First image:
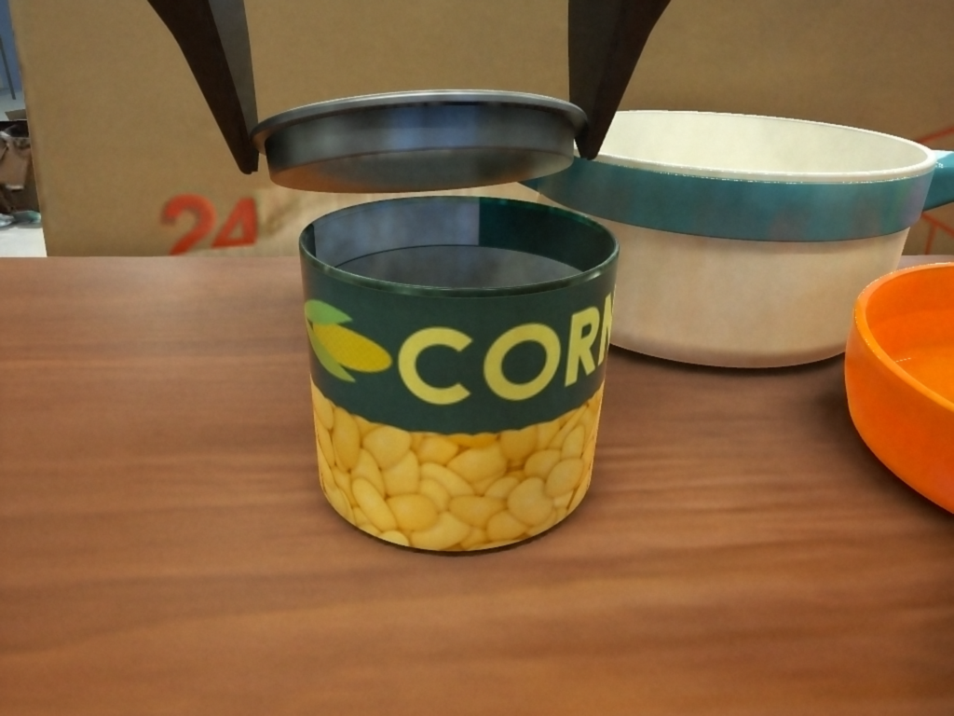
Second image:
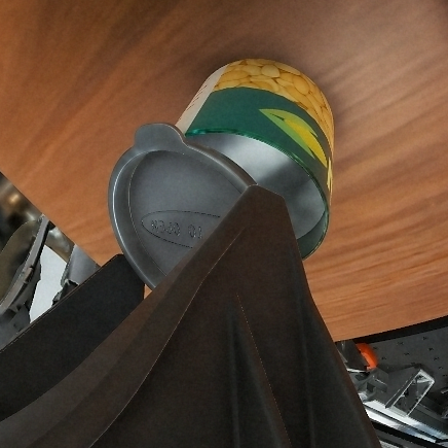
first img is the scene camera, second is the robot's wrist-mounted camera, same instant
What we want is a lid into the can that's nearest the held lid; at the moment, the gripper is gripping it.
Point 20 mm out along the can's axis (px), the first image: (461,130)
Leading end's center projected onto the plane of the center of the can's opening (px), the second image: (208,207)

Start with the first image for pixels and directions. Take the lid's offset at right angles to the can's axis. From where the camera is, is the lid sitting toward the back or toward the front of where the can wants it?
back

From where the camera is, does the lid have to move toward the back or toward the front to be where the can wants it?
front
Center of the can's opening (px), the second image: (233,212)
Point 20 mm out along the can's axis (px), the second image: (216,257)
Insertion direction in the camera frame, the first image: [-0.02, 0.90, 0.44]
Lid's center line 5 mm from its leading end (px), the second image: (189,237)

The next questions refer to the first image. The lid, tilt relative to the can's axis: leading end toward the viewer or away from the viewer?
Toward

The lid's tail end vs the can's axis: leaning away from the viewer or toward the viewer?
Away
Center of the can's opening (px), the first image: (460,233)
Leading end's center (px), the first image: (424,175)
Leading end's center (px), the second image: (198,229)
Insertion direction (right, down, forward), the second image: [0.34, -0.59, 0.73]
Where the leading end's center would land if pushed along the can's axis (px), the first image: (424,226)

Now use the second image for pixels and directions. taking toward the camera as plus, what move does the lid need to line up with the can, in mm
+2.8 mm
